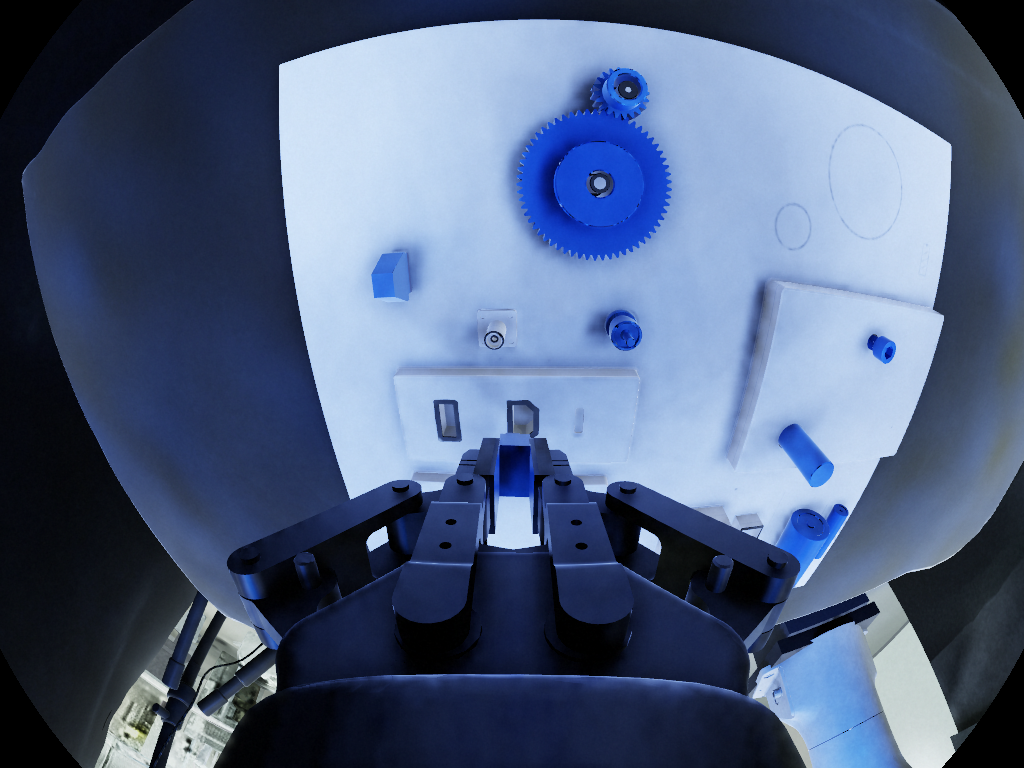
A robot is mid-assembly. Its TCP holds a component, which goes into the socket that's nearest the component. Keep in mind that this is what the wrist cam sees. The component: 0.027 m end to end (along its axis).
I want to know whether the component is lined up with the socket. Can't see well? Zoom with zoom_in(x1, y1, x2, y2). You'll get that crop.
zoom_in(450, 370, 600, 520)
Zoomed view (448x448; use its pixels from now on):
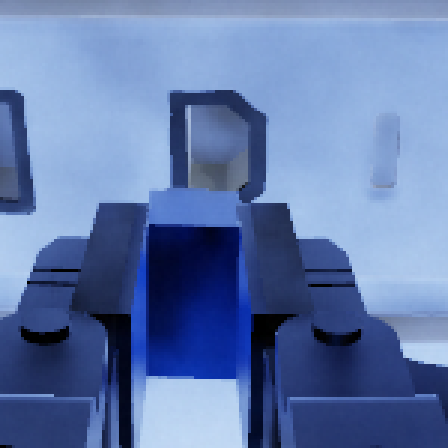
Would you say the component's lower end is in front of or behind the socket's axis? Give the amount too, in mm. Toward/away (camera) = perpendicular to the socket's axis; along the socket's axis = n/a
Behind, 2.9 mm
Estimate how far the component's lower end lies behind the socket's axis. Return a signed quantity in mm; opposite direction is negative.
2.9
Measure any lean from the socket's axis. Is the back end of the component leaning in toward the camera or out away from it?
toward
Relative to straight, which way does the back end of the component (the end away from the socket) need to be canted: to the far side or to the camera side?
Far side
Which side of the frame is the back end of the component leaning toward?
Right
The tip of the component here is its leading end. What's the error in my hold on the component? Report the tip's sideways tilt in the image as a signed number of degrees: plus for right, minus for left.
-2°
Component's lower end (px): [191, 241]
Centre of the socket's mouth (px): [216, 155]
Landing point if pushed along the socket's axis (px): [197, 168]
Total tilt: 20°
